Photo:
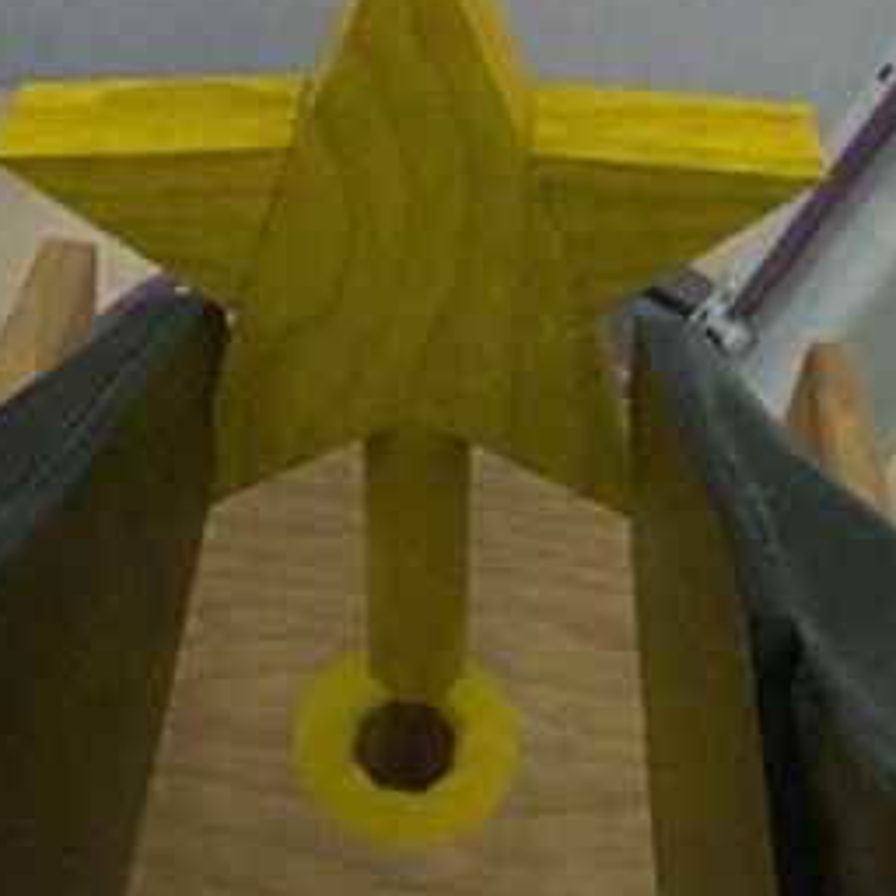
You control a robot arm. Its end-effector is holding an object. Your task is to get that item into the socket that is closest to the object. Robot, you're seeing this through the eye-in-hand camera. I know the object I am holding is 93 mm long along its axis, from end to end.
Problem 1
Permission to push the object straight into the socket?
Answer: No. Swing the object's tail end 7° to the right, pivoting on its lower end. Then slide it straight in.
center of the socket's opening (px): (406, 738)
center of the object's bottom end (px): (418, 672)
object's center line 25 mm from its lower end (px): (417, 499)
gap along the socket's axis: 11.1 mm
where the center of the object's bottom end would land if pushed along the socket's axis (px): (405, 740)
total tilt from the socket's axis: 7°
